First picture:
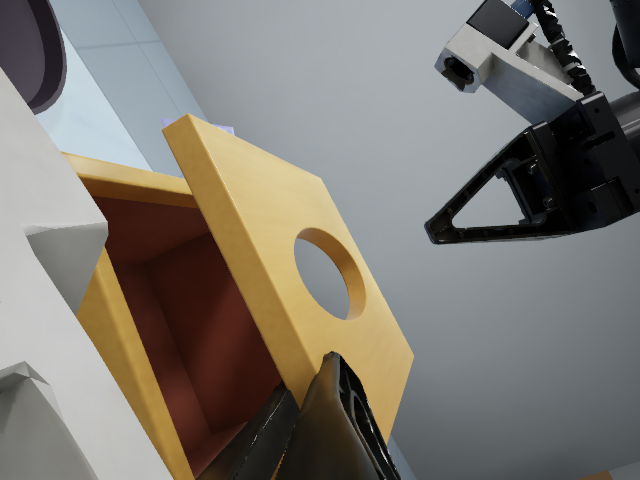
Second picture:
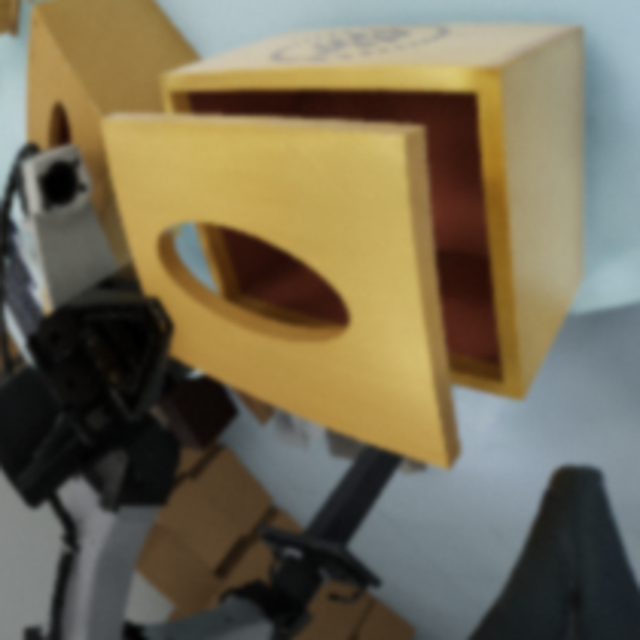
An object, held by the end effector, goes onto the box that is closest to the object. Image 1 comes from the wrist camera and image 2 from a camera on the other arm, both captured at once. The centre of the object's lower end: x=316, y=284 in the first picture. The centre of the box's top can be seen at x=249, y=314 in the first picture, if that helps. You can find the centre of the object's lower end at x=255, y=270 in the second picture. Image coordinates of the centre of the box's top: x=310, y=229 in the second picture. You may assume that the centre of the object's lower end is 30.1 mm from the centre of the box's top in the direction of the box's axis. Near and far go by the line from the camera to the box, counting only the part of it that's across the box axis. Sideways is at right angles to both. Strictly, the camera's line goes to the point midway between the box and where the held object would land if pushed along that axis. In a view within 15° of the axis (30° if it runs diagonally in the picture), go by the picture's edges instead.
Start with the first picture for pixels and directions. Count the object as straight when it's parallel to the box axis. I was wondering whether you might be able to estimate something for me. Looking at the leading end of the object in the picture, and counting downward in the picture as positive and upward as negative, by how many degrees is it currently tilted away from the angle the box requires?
+4°

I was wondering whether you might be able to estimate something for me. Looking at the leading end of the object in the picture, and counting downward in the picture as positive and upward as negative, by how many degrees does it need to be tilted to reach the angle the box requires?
-4°

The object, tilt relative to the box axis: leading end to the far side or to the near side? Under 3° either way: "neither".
neither

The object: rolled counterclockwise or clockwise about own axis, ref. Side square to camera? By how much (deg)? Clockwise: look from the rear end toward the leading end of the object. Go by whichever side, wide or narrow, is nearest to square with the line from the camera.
2° clockwise

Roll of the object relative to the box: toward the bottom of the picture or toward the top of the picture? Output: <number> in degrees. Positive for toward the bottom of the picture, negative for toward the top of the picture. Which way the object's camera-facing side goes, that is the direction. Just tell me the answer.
0

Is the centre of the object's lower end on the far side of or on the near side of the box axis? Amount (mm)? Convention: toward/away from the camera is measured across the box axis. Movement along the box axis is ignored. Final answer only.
0.0 mm
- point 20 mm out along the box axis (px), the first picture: x=294, y=295
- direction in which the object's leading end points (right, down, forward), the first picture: [-0.86, 0.47, 0.21]
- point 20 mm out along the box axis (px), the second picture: x=274, y=256
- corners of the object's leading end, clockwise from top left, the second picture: x=118, y=112, x=426, y=125, x=462, y=451, x=180, y=343
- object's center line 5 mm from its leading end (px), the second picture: x=244, y=277
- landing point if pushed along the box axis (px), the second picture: x=310, y=228
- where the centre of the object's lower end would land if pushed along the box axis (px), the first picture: x=249, y=313

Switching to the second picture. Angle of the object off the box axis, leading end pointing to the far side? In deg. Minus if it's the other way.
+2

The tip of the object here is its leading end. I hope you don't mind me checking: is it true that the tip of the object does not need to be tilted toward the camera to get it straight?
No
